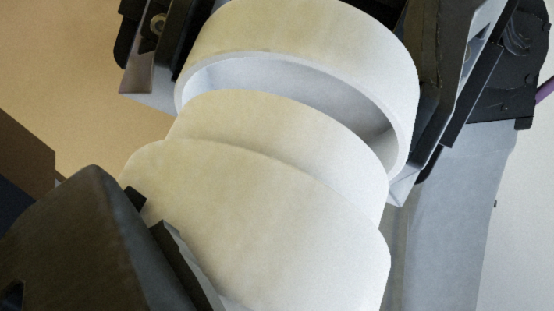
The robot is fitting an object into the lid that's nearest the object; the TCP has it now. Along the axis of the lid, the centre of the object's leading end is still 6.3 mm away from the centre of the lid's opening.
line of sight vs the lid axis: 58°
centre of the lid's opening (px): (286, 133)
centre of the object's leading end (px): (278, 163)
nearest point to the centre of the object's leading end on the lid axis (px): (273, 171)
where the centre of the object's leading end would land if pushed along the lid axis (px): (291, 124)
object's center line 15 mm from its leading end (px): (236, 265)
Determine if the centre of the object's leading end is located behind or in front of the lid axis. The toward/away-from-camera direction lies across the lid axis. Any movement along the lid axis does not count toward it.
in front
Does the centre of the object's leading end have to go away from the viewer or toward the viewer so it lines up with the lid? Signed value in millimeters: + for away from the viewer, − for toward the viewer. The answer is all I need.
2.5
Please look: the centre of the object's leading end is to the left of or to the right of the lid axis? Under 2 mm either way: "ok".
ok
